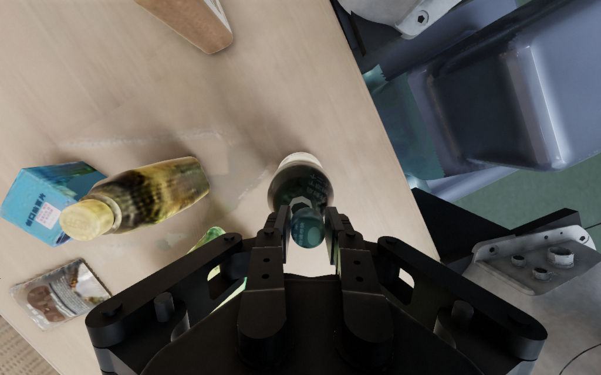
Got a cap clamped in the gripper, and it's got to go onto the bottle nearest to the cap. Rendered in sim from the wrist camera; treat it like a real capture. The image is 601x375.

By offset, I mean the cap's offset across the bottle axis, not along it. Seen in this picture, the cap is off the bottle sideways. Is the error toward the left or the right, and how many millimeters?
Toward the right, 4.6 mm
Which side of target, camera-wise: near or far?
Far.
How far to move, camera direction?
3.2 mm toward the camera.
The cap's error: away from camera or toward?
Away from the camera.
